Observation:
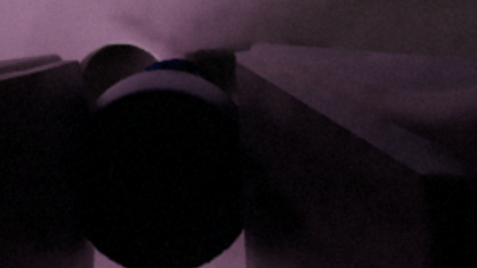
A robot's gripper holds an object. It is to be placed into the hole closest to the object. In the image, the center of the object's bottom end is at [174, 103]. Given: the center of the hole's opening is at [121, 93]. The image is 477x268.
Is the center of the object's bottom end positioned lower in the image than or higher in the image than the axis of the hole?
lower
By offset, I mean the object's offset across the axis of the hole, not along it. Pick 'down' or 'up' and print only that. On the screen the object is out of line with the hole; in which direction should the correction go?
up
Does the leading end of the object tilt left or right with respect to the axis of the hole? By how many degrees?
2° right
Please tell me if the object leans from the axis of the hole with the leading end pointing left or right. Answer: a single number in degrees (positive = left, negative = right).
-2
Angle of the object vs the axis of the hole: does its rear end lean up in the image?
no
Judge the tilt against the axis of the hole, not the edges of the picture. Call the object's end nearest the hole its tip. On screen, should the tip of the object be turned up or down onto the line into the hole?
down
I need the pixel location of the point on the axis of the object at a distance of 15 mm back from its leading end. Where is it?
[167, 141]
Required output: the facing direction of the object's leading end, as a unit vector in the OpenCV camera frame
[0.05, -0.17, 0.98]
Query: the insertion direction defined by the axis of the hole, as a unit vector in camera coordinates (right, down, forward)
[0.01, -0.06, 1.00]
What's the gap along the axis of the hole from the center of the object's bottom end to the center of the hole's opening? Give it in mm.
Hard to tell from nearly end-on: about 0 to 12 mm. A look from the side would help.
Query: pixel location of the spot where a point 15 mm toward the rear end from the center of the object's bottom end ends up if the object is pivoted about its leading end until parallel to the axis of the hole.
[176, 117]
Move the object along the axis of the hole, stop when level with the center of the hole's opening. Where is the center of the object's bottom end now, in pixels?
[174, 100]
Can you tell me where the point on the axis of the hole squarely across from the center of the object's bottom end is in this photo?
[119, 95]
